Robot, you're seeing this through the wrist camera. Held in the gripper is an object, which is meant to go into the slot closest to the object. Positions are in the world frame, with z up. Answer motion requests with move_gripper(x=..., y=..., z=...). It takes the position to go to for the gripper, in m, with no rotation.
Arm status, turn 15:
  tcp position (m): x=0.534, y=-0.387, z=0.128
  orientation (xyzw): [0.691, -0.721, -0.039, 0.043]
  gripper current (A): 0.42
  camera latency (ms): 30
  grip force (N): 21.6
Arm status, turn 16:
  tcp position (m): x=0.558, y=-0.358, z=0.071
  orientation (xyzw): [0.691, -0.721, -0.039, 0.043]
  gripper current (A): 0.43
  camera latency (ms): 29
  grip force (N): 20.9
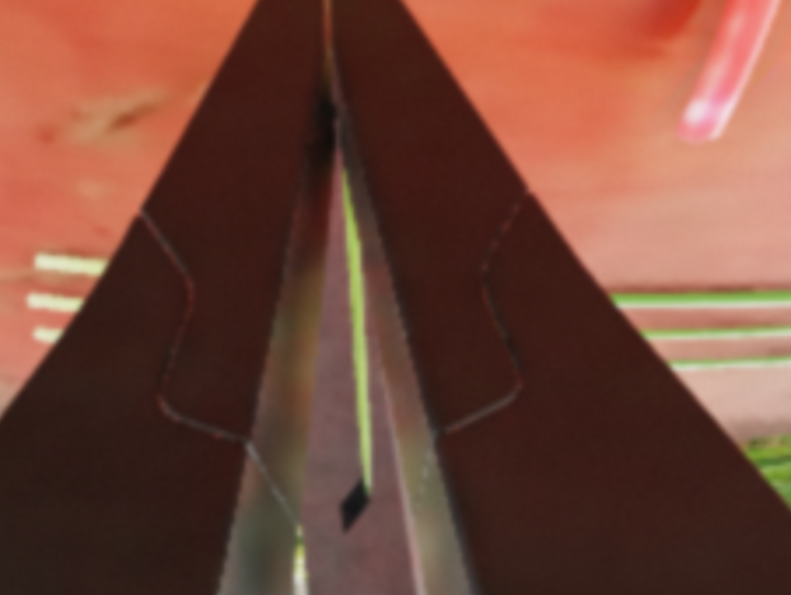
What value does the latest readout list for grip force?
20.9 N

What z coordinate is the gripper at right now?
0.071
